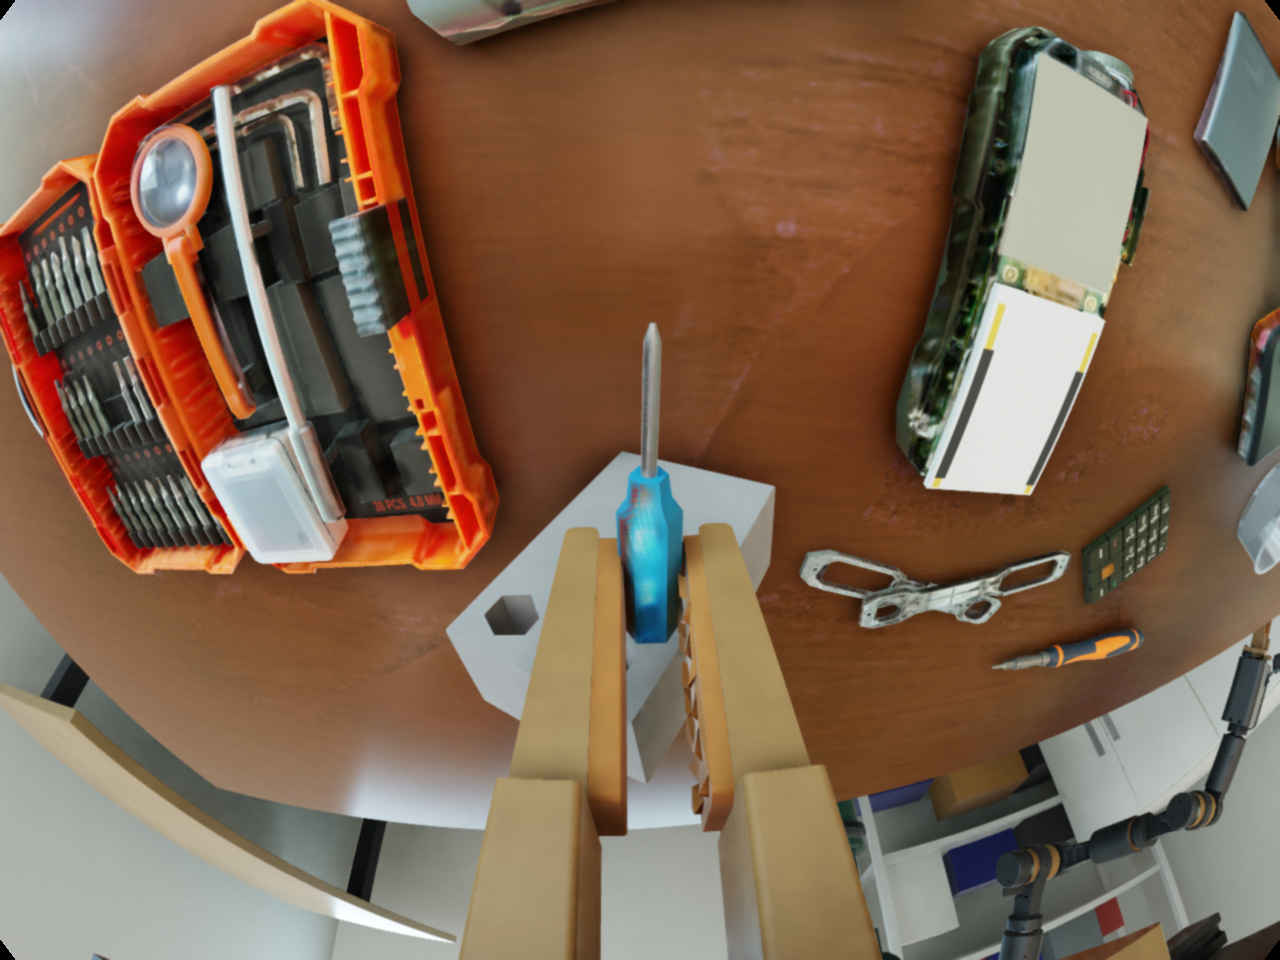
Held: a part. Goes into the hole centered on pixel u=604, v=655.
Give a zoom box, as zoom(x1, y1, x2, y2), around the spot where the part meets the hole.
zoom(370, 440, 890, 960)
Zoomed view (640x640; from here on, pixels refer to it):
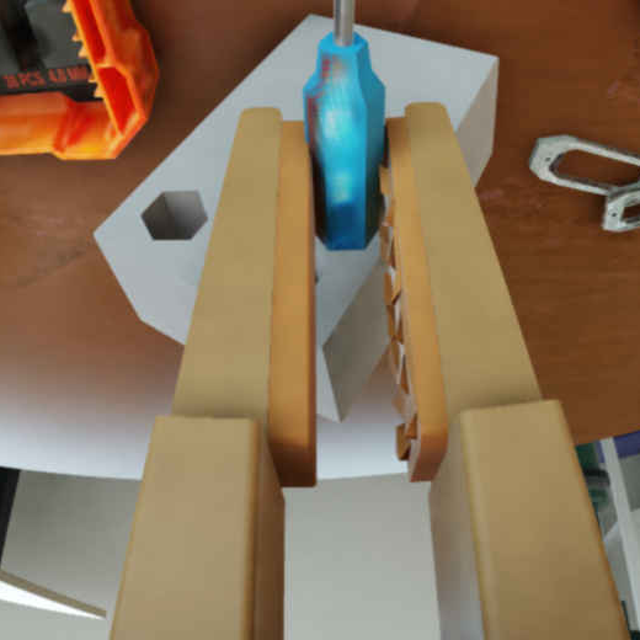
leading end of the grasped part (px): [345, 232]
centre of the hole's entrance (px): [288, 264]
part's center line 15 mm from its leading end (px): [344, 128]
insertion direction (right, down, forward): [0.10, 0.81, 0.58]
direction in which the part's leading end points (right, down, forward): [0.02, 0.85, 0.52]
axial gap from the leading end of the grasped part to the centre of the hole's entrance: 18.4 mm
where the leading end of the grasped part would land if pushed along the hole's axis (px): [357, 317]

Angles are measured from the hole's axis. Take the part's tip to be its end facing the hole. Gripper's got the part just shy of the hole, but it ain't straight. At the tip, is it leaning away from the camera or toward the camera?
Toward

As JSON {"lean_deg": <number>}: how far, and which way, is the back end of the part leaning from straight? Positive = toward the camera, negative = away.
{"lean_deg": -3}

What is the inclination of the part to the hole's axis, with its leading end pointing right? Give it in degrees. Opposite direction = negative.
-5

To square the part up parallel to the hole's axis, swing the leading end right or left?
right

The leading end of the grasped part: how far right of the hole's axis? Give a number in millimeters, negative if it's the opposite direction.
+7.9

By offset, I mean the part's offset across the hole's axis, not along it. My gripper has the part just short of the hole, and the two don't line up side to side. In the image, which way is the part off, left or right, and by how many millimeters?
Right, 7.9 mm

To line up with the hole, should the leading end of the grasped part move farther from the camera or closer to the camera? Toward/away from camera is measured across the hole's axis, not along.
farther

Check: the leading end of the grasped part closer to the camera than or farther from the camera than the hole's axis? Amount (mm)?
11.1 mm closer
